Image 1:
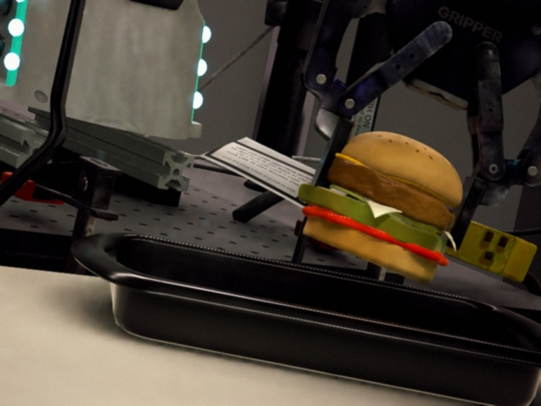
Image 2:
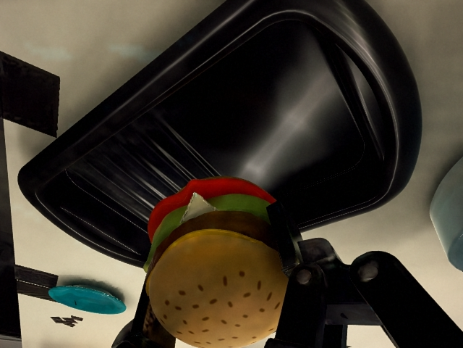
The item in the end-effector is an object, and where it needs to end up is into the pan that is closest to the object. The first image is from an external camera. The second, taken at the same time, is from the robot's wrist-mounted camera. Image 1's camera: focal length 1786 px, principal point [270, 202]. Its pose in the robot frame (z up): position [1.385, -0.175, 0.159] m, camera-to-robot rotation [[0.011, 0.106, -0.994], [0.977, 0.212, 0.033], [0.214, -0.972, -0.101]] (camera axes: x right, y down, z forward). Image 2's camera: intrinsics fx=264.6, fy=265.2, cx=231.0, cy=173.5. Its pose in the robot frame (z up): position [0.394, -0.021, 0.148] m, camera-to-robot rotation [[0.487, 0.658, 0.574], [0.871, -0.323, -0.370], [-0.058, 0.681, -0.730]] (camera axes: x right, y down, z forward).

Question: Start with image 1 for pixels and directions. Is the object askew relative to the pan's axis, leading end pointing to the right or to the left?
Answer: Left

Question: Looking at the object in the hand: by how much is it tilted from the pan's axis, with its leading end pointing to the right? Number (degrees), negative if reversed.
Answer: -10

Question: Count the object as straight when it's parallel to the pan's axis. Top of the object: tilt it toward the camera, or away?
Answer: Toward

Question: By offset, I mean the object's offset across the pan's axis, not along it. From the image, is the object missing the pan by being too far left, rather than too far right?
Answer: No

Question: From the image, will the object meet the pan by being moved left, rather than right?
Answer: Yes

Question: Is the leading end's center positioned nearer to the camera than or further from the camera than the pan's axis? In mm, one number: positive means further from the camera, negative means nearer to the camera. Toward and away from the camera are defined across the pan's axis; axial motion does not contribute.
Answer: -8.2
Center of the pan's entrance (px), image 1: [326, 290]
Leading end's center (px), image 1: [364, 259]
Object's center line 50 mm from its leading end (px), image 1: [403, 167]
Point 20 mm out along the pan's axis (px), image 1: [335, 252]
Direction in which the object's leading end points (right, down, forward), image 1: [-0.39, 0.92, -0.01]
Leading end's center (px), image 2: [222, 223]
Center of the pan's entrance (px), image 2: [198, 195]
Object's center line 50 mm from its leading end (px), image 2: [225, 302]
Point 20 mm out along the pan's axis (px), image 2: [193, 219]
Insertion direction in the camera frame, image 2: [0.06, -0.68, 0.73]
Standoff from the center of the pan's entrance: 20.6 mm
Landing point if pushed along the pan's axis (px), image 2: [225, 197]
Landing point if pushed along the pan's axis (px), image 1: [355, 299]
